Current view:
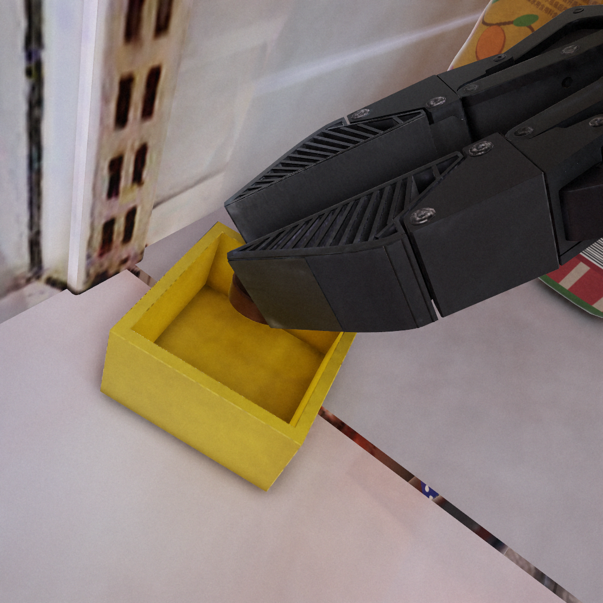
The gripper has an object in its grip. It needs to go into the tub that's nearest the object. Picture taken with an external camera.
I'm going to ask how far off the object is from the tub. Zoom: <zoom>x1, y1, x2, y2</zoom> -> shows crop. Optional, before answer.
<zoom>50, 100, 410, 460</zoom>
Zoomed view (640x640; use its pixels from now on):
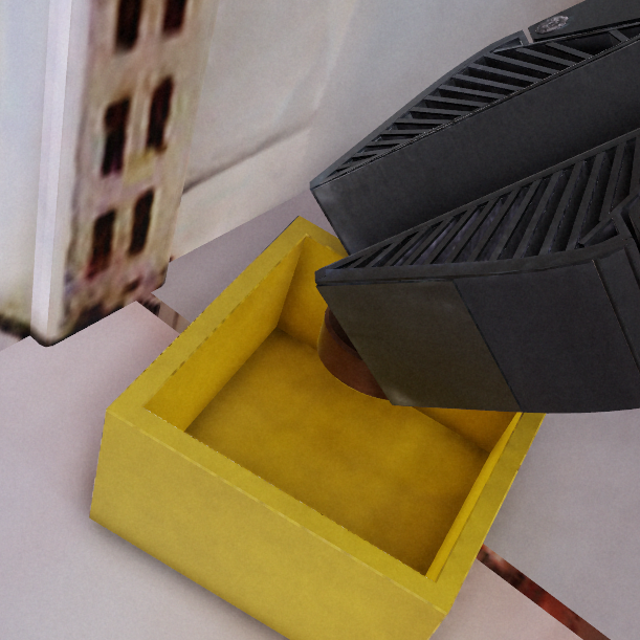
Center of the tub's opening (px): [363, 387]
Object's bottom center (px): [382, 360]
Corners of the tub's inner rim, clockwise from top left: [306, 234], [543, 373], [435, 581], [142, 406]
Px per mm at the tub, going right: 5.9
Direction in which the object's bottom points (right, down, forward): [-0.29, 0.78, 0.55]
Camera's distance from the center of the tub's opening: 17.0 cm
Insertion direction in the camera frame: [-0.34, 0.63, 0.70]
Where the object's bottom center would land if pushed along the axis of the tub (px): [375, 375]
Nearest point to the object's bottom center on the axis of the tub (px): [370, 372]
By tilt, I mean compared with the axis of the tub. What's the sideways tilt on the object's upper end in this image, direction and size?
Left, 6°
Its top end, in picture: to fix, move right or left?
right
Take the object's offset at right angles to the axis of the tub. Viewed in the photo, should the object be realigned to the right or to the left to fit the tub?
Left
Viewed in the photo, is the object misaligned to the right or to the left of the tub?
Right
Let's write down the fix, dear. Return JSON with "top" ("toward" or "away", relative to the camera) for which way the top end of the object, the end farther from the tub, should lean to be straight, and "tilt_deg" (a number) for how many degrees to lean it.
{"top": "toward", "tilt_deg": 12}
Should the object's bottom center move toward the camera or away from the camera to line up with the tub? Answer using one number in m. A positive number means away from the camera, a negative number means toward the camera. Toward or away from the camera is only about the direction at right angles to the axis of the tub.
-0.0037
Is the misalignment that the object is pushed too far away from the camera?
Yes
